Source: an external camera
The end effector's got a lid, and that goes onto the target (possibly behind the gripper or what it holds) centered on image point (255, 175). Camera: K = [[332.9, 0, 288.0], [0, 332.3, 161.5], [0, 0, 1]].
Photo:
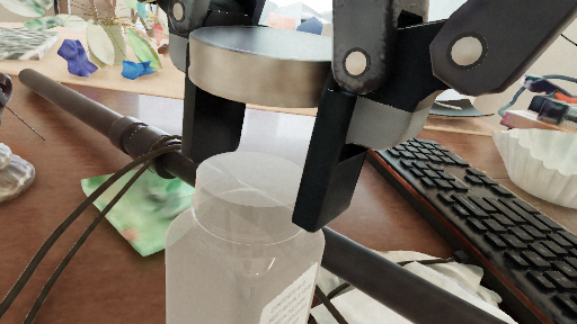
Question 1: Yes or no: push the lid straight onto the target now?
No. Tilt the lid's rear end 3° right and 3° away from the camera, pivoting on its lower end. Then push it straight on.
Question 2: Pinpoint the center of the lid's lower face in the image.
(274, 80)
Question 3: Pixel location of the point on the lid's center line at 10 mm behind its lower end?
(277, 42)
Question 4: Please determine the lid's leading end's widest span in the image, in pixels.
168 px
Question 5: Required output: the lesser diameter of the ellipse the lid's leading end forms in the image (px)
47 px
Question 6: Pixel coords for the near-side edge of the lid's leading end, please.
(271, 108)
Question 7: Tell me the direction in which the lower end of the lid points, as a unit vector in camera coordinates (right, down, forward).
[-0.11, 0.87, 0.48]
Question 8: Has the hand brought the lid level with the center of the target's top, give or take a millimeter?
No
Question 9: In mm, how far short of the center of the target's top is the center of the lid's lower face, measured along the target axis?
31 mm
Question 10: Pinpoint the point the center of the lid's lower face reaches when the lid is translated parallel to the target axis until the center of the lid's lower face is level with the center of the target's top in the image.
(260, 177)
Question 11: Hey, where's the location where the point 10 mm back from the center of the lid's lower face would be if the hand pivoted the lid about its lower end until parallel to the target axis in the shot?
(279, 42)
